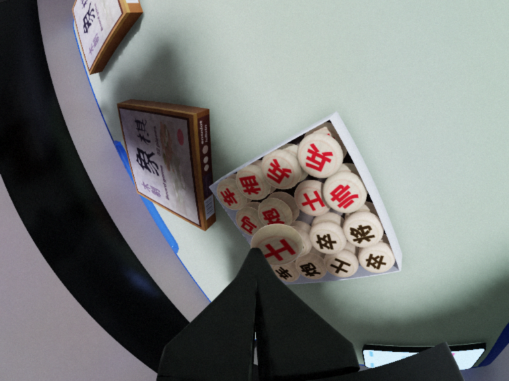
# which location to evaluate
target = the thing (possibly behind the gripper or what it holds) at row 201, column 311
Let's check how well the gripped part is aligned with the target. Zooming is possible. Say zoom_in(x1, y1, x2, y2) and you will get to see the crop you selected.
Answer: zoom_in(250, 170, 380, 300)
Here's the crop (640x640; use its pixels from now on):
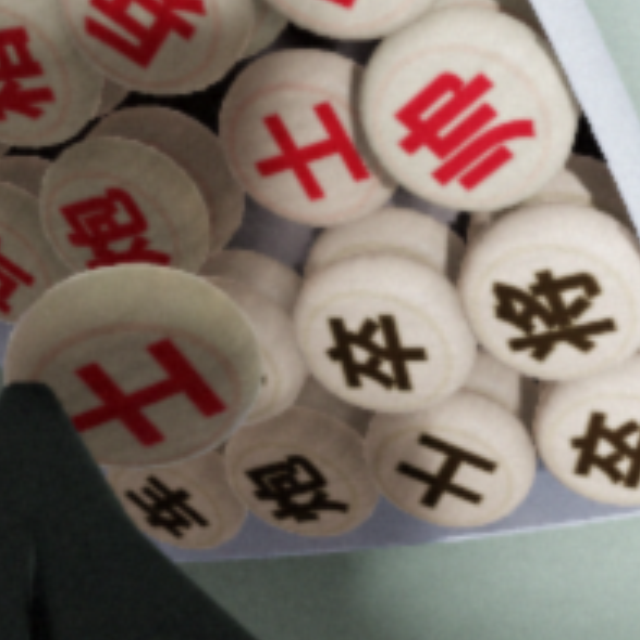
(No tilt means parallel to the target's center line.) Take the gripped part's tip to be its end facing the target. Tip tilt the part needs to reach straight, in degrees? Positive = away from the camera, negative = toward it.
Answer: -10.1°
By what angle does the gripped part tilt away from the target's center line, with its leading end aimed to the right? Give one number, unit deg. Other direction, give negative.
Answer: -24.1
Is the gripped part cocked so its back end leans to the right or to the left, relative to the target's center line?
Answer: right
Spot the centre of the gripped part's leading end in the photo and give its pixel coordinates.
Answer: [133, 345]
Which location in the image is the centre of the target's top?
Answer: [303, 154]
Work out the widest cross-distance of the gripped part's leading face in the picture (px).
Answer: 236 px
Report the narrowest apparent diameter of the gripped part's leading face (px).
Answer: 165 px
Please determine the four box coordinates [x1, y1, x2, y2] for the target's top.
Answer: [217, 73, 392, 228]
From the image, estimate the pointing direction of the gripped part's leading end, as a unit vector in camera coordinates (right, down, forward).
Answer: [0.07, -0.54, 0.84]
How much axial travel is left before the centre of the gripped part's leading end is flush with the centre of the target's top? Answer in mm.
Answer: 43 mm
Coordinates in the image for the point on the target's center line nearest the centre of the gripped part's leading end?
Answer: [171, 367]
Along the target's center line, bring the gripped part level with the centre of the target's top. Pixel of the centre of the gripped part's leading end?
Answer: [272, 137]
